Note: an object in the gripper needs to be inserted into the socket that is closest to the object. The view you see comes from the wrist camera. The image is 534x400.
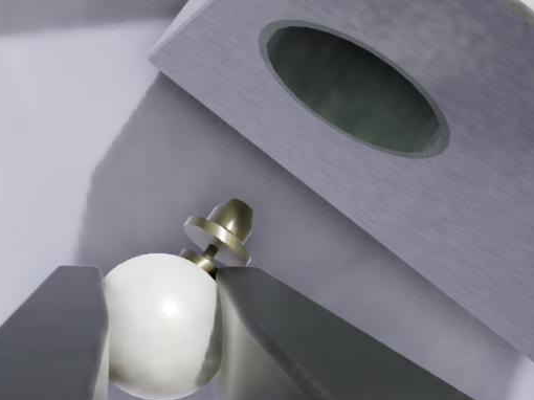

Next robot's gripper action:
Move the object 2.0 mm right and 9.5 mm to the near side. Then push it straight in.

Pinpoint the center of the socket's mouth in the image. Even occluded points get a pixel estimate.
(350, 91)

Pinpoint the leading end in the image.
(243, 204)

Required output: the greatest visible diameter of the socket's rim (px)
198 px

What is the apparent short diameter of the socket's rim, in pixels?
81 px

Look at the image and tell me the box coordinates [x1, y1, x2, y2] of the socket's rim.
[267, 26, 440, 152]

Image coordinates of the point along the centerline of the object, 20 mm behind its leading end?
(120, 381)

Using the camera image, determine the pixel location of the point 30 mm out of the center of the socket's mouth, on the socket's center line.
(157, 372)

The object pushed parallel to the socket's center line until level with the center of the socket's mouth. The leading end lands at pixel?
(307, 112)

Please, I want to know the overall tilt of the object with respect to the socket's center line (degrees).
1 degree
